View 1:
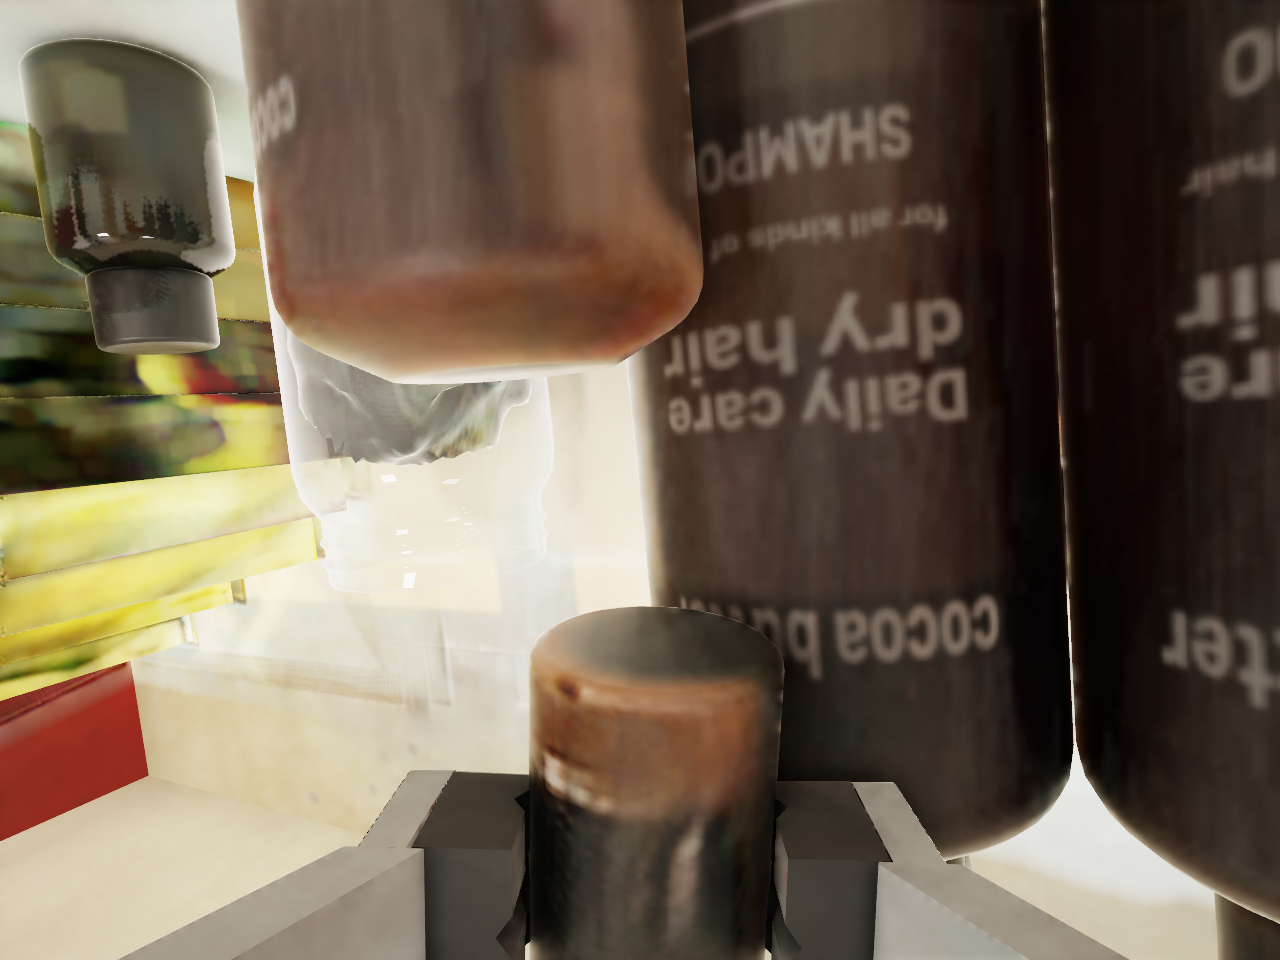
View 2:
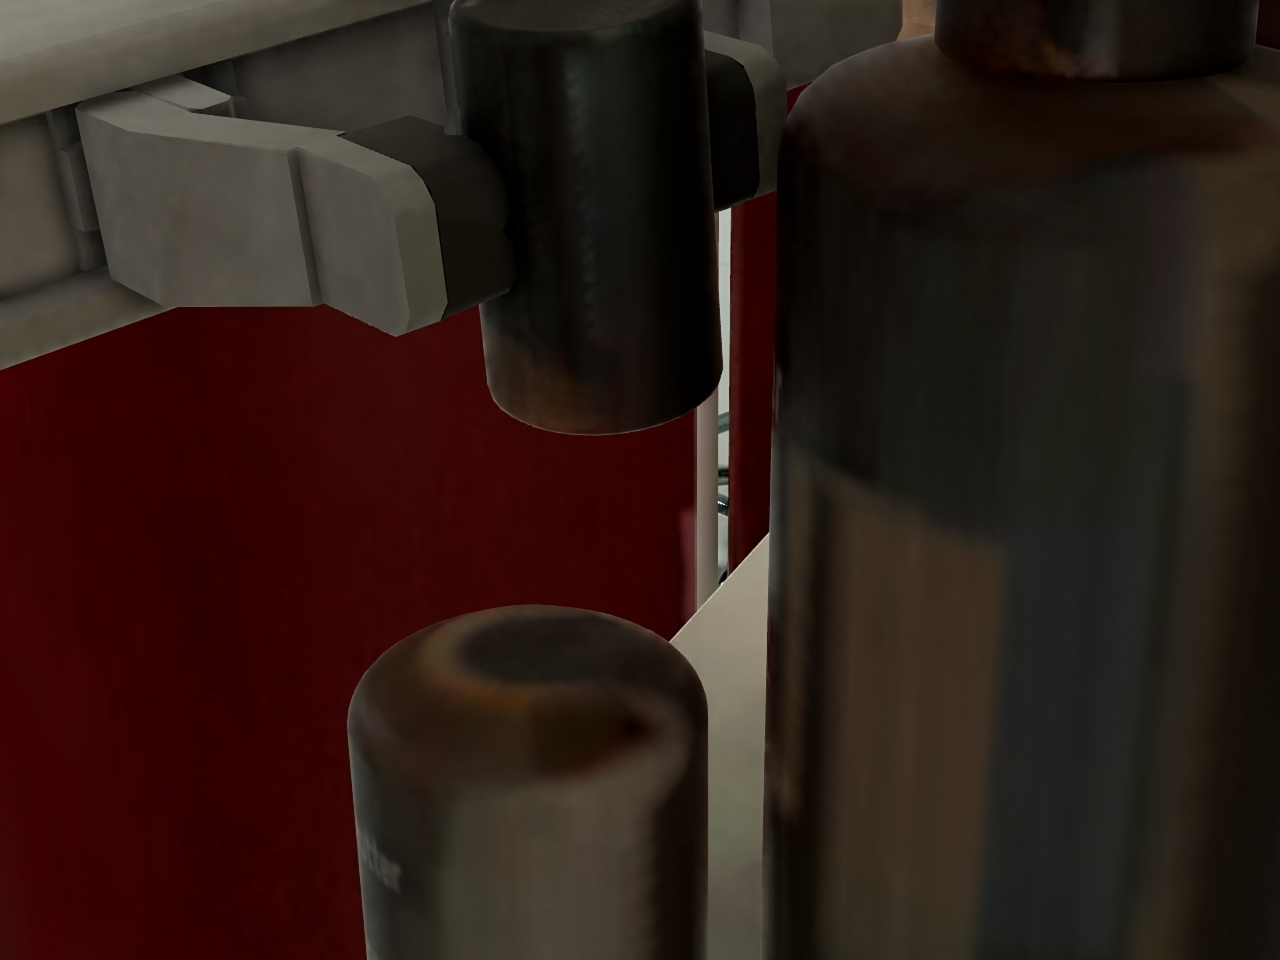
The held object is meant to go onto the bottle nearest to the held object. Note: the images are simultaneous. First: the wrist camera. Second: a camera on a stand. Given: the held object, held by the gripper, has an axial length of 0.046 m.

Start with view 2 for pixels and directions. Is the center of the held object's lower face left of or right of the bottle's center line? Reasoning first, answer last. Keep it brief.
Leading end at (606, 382), bottle at (527, 648)
Gap along the axis ≈ 30.1 mm
Pushed straight on, it lands at (609, 615)
Its miss has a component of 83.3 px right
Scale that way ≈ 8.37 px/mm
Offset = 83.3 / 8.37 = 10.0 mm
Answer: right

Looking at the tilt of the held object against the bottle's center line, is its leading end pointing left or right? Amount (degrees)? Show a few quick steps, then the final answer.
Leading end at (606, 382)
30 mm back along its center line: (586, 139)
If it were straight, that would be at (602, 127)
The difference has a component of 17.0 px left
At about 9.13 px/mm, that's 17.0 / 9.13 = 1.9 mm
Its tail end leans asin(1.9 / 30) = 4° that way, so its leading end points right
Answer: right, 4 deg

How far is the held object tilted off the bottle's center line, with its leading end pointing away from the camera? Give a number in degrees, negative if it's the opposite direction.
7

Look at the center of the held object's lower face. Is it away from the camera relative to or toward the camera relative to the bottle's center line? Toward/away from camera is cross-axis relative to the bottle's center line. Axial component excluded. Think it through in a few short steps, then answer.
View 2: leading end at (606, 382), bottle at (527, 648)
View 1: leading end at (656, 642), bottle at (509, 373)
Let g be the gap along the axis, d the offset away from view 2's camera, and s the offset to the right in view 2
s ≈ 10.0 mm
In view 2 it looks 30.3 mm out along the axis: 0.89 g + 0.46 d - 0.01 s = 30.3
In view 1 it looks 29.8 mm out along the axis: 1.0 g - 0.07 d + 0.03 s = 29.8
Solving: g = 30.1 mm, d = 7.9 mm
Answer: away
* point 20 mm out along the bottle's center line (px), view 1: (530, 559)
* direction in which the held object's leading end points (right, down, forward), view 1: [0.03, -0.99, -0.15]
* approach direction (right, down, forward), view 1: [-0.10, -0.99, -0.08]
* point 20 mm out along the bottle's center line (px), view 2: (522, 492)
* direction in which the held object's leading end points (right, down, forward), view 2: [0.06, 0.86, 0.51]
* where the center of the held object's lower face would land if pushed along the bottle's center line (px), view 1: (629, 361)

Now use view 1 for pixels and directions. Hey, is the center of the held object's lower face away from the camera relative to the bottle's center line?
no

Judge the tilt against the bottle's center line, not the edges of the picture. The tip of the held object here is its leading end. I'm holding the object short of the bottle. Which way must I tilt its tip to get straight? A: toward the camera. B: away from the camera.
B

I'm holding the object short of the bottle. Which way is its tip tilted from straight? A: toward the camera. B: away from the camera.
A
